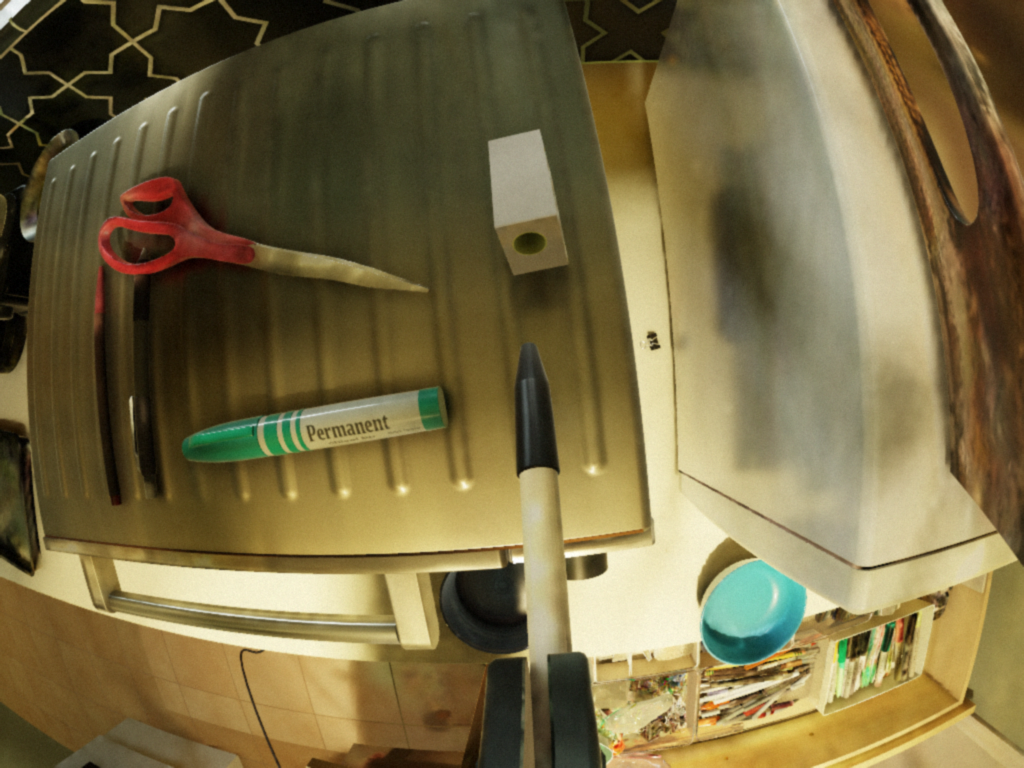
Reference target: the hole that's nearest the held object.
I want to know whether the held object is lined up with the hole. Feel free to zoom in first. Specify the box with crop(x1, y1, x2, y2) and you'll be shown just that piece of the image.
crop(310, 190, 670, 550)
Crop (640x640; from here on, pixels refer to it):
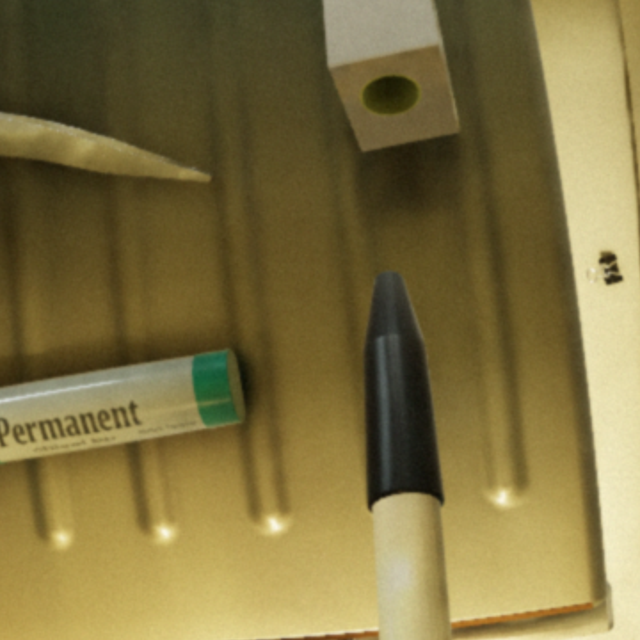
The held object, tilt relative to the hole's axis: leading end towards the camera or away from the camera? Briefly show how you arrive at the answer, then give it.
If it were straight, the held object would be seen about 59° from end-on
It's seen about 52° from end-on
Its back end leans 59 - 52 = 7° towards the camera, so its leading end points away from the camera
Answer: Away
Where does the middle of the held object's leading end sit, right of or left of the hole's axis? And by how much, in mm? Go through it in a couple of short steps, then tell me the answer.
Leading end at (388, 278), hole at (390, 95)
Gap along the axis ≈ 38.7 mm
Pushed straight in, it lands at (366, 77)
Its miss has a component of 21.4 px left
Scale that way ≈ 6.05 px/mm
Offset = 21.4 / 6.05 = 3.5 mm
Answer: 3.5 mm left
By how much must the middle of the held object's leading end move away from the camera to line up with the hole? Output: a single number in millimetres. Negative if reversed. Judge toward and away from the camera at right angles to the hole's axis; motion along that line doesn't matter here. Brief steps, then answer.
Leading end at (388, 278), hole at (390, 95)
Gap along the axis ≈ 38.7 mm
Pushed straight in, it lands at (366, 77)
Its miss has a component of 21.0 px towards the camera
Scale that way ≈ 4.11 px/mm
Offset = 21.0 / 4.11 = 5.1 mm
Answer: 5.1
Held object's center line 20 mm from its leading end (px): (398, 404)
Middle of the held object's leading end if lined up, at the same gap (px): (415, 294)
